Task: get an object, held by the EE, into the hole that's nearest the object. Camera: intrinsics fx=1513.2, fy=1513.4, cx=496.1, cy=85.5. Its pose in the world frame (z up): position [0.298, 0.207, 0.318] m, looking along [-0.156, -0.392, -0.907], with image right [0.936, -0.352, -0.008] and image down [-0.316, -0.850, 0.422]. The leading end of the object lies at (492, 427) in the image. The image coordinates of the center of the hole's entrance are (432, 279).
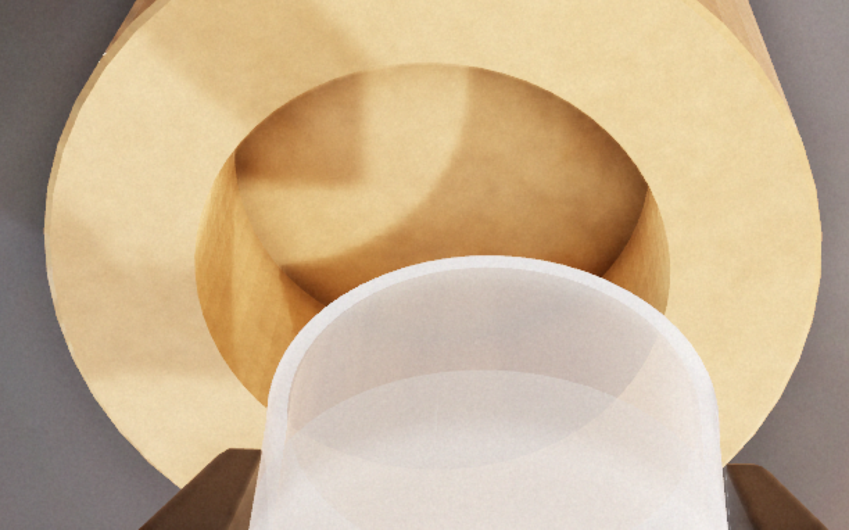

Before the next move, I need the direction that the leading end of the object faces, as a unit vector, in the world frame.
[0.06, 0.12, -0.99]

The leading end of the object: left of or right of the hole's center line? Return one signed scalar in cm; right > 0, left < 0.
0.5

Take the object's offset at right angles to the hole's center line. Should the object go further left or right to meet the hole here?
left

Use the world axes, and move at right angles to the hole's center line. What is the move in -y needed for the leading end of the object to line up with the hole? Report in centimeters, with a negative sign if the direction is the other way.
-0.9

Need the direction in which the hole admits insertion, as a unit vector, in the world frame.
[0.00, 0.00, -1.00]

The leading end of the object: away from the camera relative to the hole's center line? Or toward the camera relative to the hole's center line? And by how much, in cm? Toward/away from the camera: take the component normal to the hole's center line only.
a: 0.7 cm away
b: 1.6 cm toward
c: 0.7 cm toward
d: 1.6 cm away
a

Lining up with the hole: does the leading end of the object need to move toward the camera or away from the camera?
Toward

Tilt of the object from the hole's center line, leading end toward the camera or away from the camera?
Toward

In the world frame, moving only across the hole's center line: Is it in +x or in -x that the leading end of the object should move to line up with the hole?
-x
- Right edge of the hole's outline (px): (669, 291)
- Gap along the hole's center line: 1.0 cm
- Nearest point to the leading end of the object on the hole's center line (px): (426, 349)
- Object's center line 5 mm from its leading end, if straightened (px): (492, 468)
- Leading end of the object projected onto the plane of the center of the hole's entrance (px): (494, 353)
